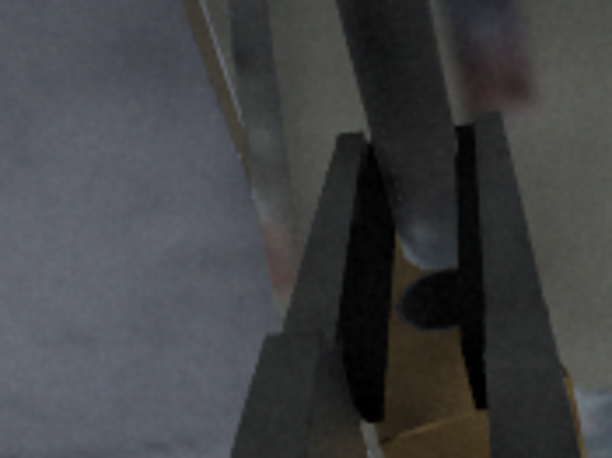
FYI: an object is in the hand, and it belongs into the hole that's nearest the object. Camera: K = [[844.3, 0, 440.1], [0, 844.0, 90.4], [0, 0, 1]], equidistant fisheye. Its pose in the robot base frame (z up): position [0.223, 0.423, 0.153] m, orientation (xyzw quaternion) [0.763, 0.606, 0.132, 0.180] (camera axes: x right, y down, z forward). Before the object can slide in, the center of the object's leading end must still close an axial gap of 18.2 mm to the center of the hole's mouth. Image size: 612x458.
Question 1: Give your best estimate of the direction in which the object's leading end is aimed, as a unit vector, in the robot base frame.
[0.99, -0.06, -0.08]
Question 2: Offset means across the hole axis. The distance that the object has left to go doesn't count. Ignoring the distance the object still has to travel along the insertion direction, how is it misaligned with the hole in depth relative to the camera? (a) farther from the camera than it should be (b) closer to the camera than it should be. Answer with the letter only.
b
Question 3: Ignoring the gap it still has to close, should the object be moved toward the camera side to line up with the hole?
No
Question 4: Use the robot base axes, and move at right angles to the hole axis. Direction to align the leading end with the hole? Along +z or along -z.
-z
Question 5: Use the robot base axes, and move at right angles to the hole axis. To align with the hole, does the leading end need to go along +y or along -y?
-y
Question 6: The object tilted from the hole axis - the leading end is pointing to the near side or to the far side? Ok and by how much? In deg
Far side, 5 deg
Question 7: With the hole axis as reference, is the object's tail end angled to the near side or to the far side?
Near side
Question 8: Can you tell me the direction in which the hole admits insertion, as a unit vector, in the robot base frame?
[1.00, -0.01, 0.00]
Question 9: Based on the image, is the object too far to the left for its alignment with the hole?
No
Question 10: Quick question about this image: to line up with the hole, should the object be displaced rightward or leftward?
It should be displaced leftward.
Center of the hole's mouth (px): x=446, y=298
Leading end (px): x=440, y=247
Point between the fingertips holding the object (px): x=426, y=162
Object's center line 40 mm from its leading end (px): x=385, y=18
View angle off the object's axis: 50 deg
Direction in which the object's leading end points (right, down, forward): [0.18, 0.85, 0.50]
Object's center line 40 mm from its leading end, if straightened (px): x=375, y=10
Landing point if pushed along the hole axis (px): x=463, y=332
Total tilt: 5 deg
